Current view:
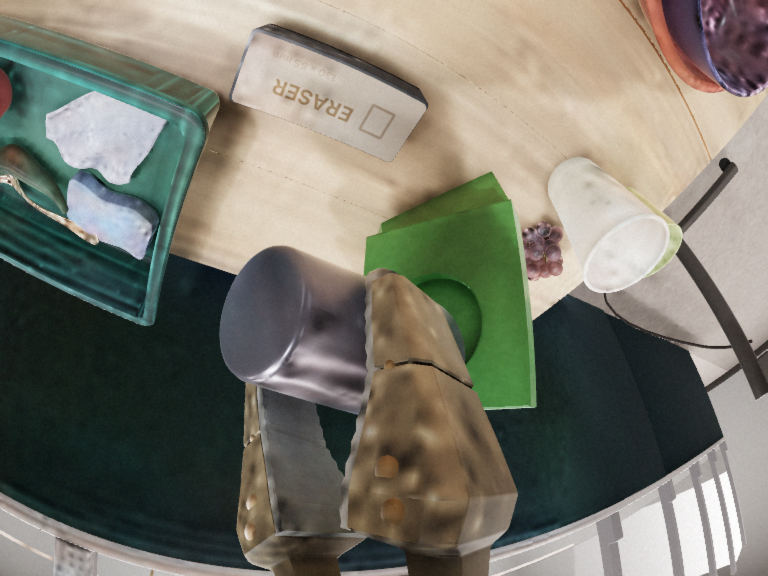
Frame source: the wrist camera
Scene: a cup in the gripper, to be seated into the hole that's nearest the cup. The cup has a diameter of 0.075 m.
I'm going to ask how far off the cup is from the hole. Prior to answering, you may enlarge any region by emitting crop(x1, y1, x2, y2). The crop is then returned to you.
crop(190, 190, 570, 570)
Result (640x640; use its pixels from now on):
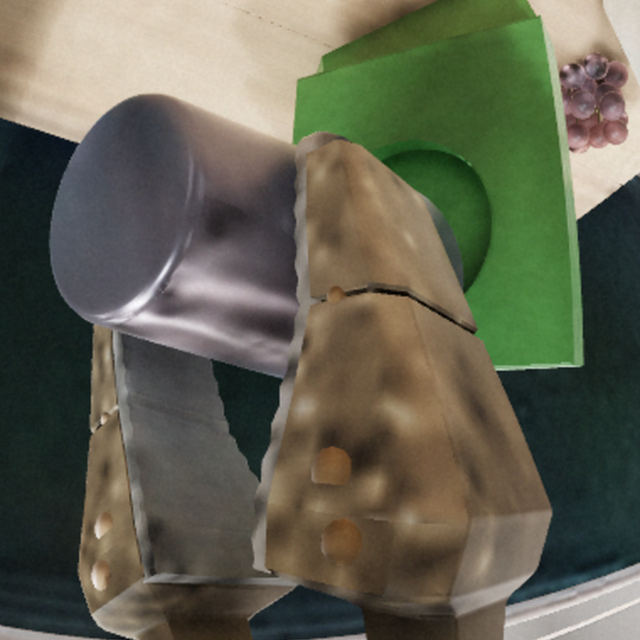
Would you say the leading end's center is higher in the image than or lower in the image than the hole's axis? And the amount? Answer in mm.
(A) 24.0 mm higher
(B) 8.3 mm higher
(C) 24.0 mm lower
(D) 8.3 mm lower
C
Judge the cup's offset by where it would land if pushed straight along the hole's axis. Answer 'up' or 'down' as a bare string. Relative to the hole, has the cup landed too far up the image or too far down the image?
down
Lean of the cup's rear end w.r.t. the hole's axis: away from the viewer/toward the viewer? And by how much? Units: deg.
1 deg toward
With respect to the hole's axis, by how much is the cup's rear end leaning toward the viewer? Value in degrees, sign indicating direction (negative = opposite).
1
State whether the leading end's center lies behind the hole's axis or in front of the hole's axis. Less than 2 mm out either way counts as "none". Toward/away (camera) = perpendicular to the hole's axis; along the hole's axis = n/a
in front
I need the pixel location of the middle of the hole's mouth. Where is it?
[398, 230]
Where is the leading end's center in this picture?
[358, 285]
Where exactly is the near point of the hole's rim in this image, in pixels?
[483, 263]
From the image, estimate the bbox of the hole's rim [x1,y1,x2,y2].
[316, 140, 491, 327]
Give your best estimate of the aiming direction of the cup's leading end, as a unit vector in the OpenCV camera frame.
[0.53, 0.32, 0.78]
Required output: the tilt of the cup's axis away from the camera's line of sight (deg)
30
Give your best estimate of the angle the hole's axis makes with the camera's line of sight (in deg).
29
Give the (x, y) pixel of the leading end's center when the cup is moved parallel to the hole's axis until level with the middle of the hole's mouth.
[394, 296]
